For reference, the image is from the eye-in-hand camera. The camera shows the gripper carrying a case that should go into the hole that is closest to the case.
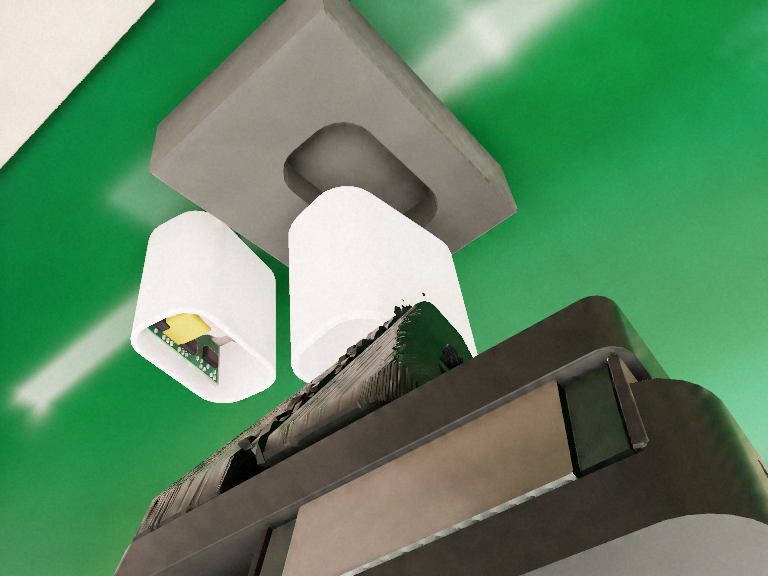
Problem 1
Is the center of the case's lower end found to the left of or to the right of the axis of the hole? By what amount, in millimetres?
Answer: 0 mm
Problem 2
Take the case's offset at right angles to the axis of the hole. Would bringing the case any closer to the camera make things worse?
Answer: No
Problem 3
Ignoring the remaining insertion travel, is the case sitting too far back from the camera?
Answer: Yes.
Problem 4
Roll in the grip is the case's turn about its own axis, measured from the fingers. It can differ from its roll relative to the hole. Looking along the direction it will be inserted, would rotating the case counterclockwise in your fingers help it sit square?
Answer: No
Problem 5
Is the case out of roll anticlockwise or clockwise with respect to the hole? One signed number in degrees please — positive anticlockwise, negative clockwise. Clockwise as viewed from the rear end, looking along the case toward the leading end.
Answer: 7
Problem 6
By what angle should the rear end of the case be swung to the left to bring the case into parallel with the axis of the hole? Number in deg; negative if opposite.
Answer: 0
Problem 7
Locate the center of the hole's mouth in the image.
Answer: [363, 191]
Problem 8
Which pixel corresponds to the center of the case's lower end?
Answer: [372, 246]
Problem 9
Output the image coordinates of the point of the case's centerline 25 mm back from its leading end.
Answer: [382, 316]
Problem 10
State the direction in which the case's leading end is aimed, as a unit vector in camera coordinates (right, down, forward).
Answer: [-0.11, -0.72, 0.69]
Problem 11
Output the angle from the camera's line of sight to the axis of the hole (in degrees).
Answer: 38°
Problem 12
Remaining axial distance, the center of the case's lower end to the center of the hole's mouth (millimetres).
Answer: 16 mm
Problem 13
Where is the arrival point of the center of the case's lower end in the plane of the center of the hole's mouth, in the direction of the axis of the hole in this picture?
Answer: [366, 208]
